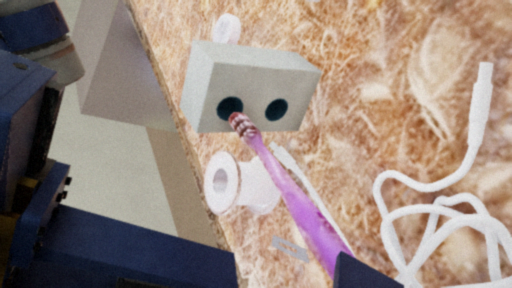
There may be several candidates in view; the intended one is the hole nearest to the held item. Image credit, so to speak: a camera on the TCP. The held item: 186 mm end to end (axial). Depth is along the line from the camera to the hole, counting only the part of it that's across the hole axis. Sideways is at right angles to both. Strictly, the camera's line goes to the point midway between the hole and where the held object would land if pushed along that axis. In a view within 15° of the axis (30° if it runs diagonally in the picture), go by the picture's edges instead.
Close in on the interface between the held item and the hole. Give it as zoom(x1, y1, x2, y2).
zoom(180, 60, 280, 160)
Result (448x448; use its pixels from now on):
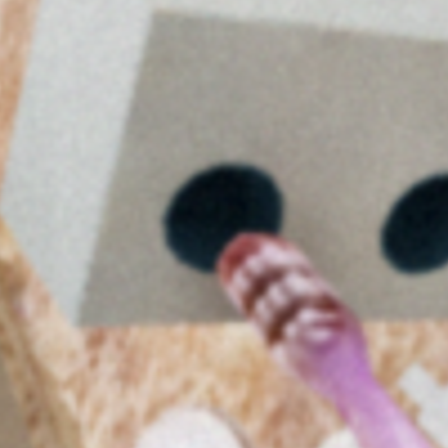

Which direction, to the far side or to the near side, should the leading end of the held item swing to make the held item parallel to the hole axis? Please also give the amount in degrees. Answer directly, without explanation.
near side, 3 deg

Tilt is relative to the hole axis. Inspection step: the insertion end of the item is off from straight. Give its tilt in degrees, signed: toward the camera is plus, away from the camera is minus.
-3°

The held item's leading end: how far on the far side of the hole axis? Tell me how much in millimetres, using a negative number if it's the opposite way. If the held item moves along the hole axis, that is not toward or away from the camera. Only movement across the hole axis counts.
4.8

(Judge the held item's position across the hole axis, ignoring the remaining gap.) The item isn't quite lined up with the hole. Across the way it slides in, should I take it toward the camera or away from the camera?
toward

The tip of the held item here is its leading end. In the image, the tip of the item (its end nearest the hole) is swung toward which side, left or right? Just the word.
right

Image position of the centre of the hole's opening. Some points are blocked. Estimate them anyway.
[224, 220]

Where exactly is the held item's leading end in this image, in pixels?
[249, 251]

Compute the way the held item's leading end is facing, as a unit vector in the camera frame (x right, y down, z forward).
[-0.40, -0.56, 0.72]

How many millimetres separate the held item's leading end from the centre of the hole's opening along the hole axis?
3.5 mm

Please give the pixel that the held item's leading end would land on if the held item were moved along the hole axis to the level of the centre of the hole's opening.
[240, 239]

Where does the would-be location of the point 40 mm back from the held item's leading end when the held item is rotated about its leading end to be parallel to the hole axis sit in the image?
[374, 405]
